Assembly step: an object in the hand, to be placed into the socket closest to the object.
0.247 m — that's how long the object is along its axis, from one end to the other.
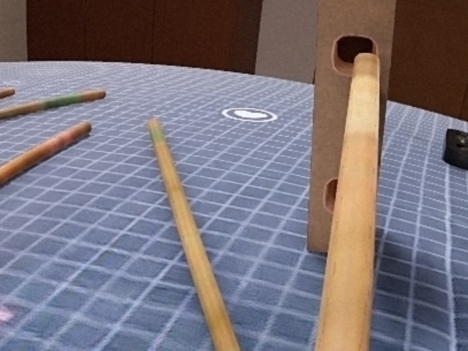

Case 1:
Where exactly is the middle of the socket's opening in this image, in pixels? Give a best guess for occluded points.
(354, 55)
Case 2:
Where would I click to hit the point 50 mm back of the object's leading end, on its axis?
(360, 140)
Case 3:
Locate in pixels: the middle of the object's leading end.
(367, 61)
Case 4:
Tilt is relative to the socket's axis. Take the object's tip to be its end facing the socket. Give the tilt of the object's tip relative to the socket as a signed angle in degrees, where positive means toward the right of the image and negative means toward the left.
+2°
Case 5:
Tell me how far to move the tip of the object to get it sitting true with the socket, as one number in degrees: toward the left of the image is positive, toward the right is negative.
2°
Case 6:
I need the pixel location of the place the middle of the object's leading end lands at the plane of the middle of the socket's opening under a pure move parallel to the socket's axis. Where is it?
(365, 55)
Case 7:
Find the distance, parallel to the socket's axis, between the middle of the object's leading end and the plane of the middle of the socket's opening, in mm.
Hard to tell when looking along the axis: about 12 to 30 mm. A side view would help.
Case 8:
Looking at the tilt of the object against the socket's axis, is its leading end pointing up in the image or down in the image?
Up
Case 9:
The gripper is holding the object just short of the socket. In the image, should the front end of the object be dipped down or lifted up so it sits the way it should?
down
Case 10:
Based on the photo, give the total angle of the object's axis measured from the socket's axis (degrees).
13°
